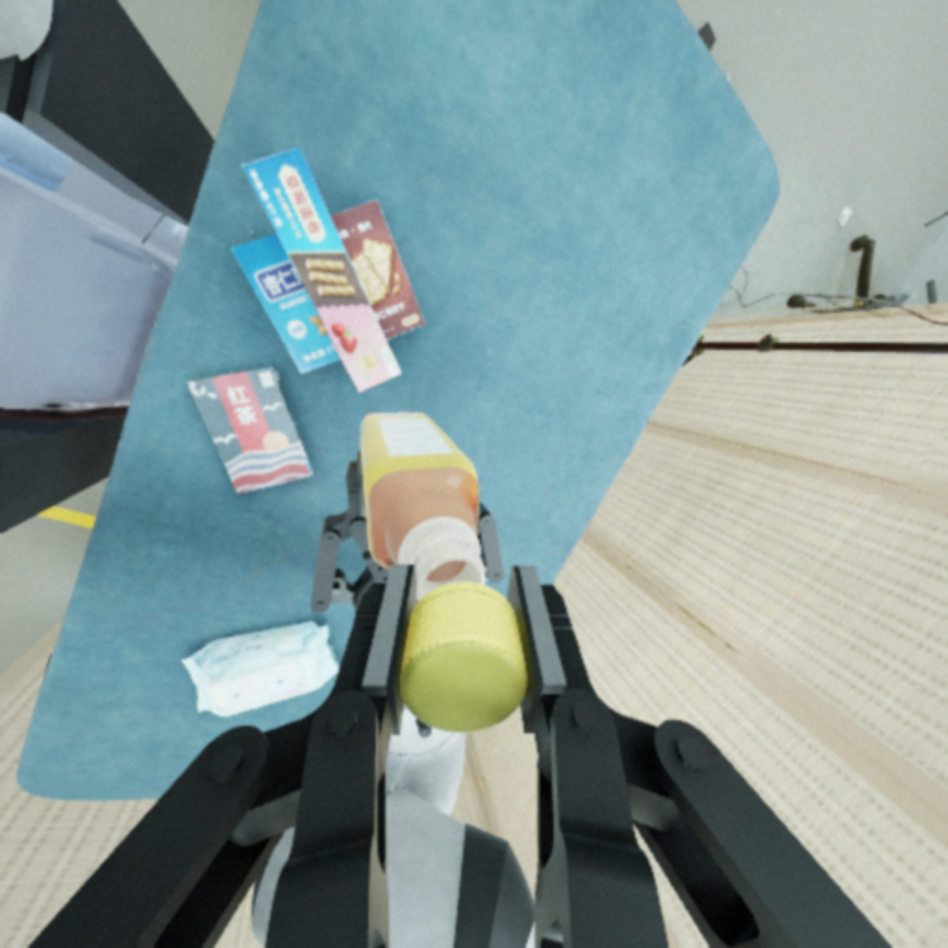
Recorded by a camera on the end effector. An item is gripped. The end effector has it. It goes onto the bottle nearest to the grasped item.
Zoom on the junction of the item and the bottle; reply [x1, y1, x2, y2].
[300, 470, 550, 720]
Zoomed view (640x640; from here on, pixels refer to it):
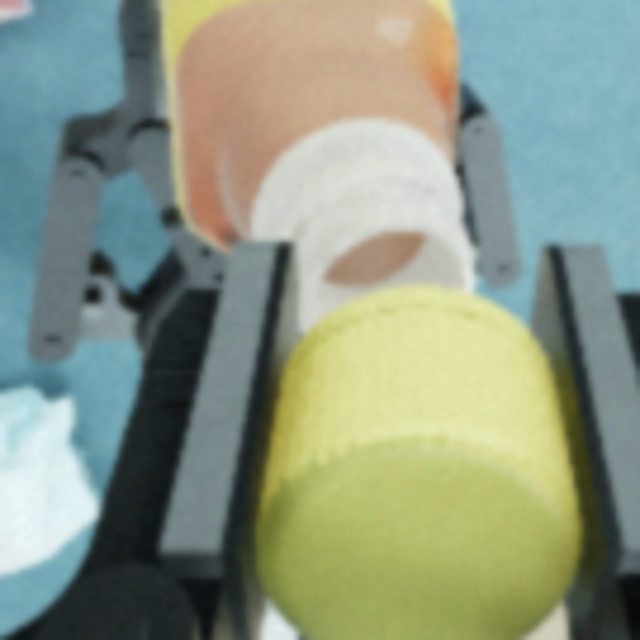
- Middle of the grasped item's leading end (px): (417, 395)
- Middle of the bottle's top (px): (390, 297)
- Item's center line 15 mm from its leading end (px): (419, 507)
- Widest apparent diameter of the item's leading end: 272 px
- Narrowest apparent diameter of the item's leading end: 217 px
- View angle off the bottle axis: 40°
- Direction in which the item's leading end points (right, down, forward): [-0.04, -0.33, 0.94]
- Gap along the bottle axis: 23.3 mm
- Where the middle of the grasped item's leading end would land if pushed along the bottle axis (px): (371, 274)
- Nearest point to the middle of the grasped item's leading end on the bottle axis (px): (439, 420)

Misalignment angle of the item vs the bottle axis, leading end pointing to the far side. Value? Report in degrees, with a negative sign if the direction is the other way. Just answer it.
5

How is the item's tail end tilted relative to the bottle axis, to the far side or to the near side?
Near side

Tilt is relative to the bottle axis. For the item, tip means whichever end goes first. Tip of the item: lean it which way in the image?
Left

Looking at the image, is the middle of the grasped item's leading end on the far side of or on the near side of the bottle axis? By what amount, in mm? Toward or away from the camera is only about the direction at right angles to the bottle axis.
5.0 mm to the near side

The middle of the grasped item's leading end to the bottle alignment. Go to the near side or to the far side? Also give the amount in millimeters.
5.0 mm to the far side
